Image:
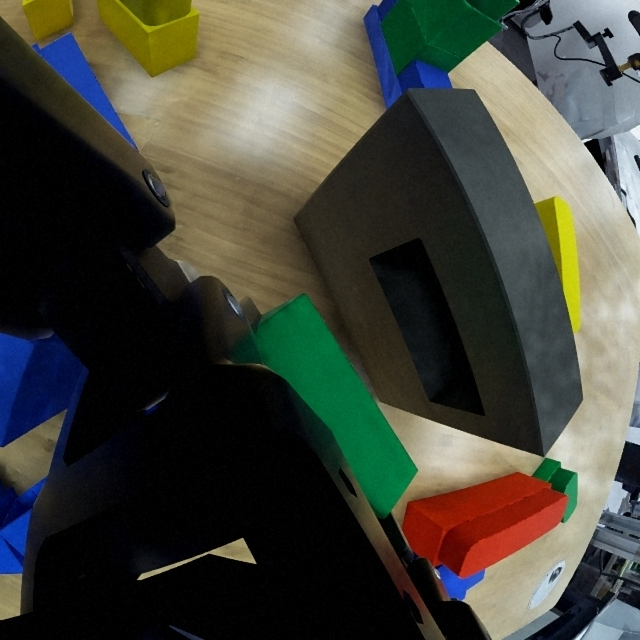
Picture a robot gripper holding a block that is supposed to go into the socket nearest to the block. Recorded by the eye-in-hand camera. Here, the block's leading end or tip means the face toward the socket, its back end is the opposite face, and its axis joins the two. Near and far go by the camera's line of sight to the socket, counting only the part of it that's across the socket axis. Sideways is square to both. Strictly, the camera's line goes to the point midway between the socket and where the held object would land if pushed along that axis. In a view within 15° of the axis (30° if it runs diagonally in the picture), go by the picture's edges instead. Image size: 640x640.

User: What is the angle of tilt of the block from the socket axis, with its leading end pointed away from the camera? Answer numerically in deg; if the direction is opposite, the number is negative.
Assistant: 15
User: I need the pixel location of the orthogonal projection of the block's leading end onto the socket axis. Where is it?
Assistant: [334, 395]
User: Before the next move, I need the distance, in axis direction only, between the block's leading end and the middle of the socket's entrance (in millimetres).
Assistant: 39 mm
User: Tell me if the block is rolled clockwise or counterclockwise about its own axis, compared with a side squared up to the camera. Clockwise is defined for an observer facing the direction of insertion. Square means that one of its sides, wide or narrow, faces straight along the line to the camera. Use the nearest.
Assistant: clockwise
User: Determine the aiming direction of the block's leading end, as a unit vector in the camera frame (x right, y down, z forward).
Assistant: [0.63, -0.52, 0.58]
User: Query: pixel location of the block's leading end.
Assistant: [335, 396]
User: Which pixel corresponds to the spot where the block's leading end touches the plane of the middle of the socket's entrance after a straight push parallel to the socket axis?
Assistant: [428, 334]
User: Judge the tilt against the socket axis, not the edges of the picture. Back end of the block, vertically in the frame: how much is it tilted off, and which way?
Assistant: 13°, down
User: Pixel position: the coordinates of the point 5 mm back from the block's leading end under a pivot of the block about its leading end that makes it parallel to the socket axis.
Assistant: [321, 404]
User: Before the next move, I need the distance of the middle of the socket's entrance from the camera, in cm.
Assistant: 11.3 cm
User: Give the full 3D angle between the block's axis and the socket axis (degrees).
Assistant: 20°
